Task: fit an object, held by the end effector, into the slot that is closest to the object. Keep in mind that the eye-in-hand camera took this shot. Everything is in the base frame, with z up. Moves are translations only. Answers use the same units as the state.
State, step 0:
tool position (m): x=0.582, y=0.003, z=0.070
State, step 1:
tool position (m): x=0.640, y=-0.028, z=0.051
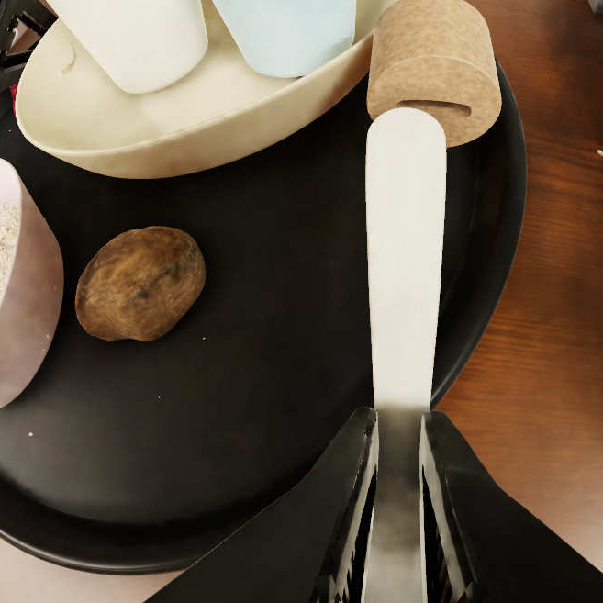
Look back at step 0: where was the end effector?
x=0.582, y=0.003, z=0.070
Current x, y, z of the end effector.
x=0.640, y=-0.028, z=0.051
